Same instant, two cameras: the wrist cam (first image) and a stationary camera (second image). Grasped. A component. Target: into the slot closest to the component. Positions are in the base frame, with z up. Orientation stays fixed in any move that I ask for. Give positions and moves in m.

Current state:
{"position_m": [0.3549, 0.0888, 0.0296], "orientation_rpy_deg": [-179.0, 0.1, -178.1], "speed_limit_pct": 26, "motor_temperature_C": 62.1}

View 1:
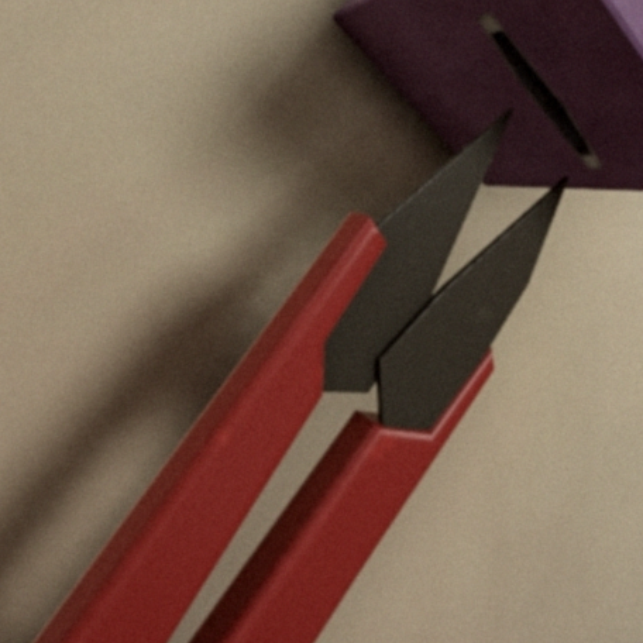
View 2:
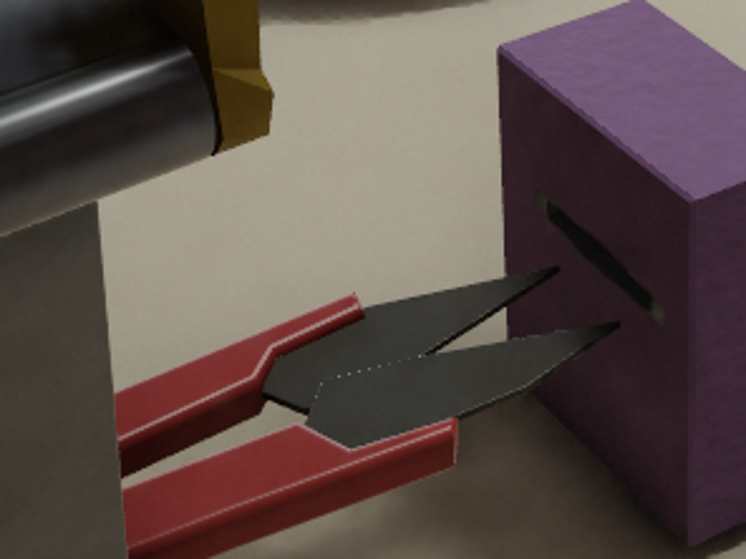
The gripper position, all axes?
[0.3549, 0.0888, 0.0296]
